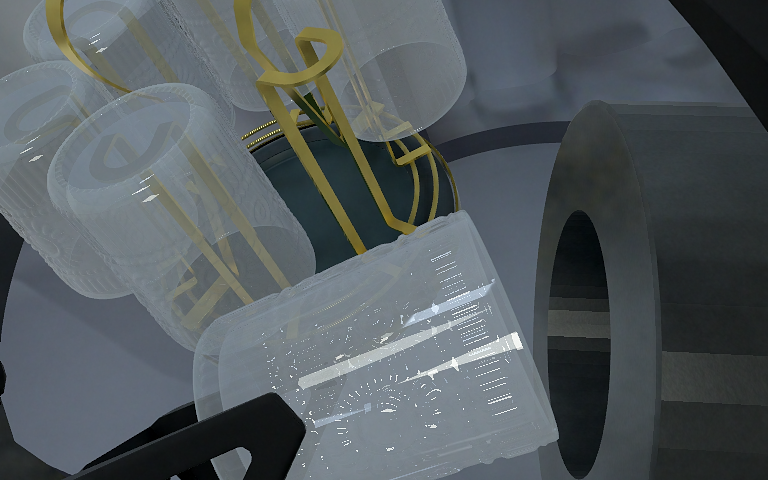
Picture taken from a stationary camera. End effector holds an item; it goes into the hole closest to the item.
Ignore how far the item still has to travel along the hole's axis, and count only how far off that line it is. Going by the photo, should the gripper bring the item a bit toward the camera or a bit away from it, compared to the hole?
A bit toward the camera, 3 mm.
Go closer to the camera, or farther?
Closer.
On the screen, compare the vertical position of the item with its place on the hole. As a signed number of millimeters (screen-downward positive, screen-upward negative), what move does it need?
+6 mm
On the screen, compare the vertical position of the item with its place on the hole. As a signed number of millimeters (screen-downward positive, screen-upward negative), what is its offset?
-6 mm
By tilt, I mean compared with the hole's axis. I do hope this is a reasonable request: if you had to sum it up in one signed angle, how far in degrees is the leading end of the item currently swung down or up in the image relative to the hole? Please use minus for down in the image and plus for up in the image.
+24°
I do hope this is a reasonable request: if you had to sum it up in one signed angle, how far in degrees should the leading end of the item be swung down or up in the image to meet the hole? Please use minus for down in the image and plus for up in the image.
-24°
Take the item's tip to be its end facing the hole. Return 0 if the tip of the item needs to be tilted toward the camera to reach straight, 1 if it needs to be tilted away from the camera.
1
